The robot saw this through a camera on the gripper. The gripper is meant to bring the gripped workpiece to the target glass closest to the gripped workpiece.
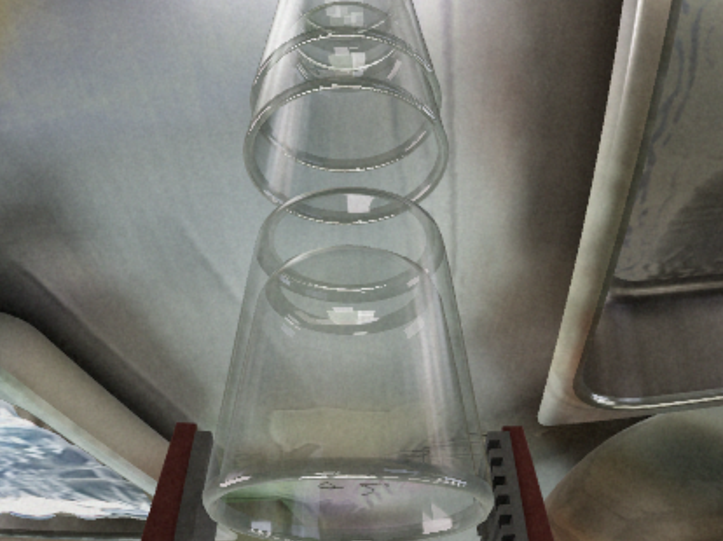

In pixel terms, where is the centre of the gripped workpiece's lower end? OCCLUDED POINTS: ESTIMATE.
(349, 242)
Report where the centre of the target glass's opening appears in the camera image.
(345, 162)
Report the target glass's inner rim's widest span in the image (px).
190
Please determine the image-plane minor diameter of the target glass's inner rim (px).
132
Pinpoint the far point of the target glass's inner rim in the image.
(346, 222)
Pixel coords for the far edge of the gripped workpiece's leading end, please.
(349, 291)
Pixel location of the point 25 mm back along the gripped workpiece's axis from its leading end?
(349, 344)
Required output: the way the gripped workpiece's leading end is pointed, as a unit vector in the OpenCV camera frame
[0.01, -0.82, 0.57]
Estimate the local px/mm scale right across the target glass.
4.0
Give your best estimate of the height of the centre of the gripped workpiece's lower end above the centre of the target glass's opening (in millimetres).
30.7
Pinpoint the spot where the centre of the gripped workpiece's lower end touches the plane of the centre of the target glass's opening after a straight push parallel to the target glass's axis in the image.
(349, 142)
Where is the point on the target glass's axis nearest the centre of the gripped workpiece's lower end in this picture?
(346, 261)
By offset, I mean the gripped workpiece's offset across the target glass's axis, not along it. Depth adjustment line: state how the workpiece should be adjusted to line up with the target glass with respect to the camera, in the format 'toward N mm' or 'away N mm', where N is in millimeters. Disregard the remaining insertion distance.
away 6.9 mm
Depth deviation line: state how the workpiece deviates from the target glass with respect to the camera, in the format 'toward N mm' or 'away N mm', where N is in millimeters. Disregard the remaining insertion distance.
toward 6.9 mm
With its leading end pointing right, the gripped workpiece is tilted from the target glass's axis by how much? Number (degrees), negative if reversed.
0.2
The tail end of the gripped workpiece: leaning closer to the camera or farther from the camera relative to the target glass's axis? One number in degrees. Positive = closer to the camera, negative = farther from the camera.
-1.1
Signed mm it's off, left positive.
-0.8 mm
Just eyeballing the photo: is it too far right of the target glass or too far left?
It's too far right.
